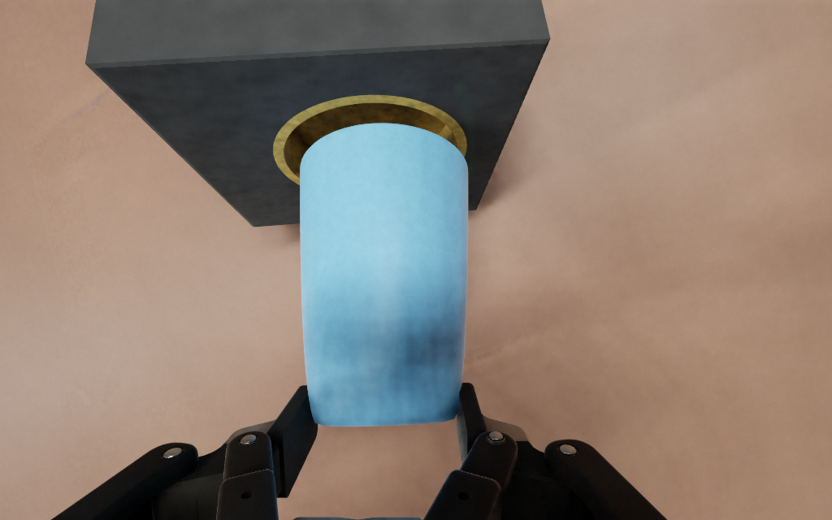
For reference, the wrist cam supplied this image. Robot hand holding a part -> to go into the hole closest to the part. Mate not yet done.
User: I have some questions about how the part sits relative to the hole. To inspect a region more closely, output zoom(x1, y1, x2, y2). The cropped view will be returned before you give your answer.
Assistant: zoom(210, 60, 660, 510)
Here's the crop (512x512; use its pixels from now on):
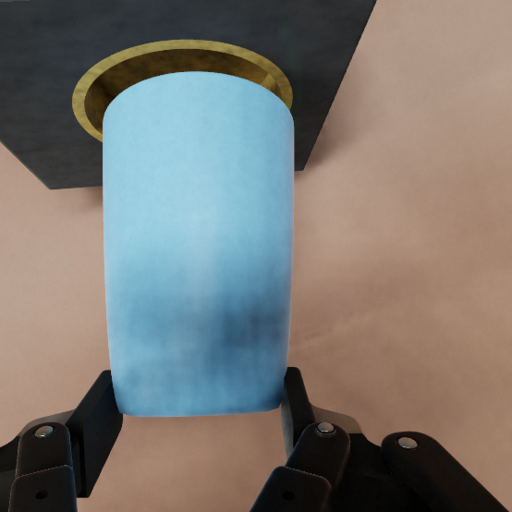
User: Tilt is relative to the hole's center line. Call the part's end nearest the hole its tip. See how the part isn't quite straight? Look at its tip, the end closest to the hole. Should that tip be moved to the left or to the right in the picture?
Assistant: Left
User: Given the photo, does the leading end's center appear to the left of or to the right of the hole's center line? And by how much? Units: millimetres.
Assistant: Right, 5 mm
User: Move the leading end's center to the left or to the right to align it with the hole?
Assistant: Left
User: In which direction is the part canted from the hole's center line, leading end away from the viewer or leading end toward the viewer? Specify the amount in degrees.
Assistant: Away, 5°
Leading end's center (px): [200, 133]
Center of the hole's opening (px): [185, 112]
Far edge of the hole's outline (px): [190, 154]
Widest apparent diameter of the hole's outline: 197 px
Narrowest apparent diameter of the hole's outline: 106 px
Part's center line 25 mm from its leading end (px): [200, 187]
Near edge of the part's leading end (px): [197, 70]
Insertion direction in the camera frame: [-0.09, -0.96, 0.28]
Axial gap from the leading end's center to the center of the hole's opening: 11 mm
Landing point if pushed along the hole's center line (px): [198, 111]
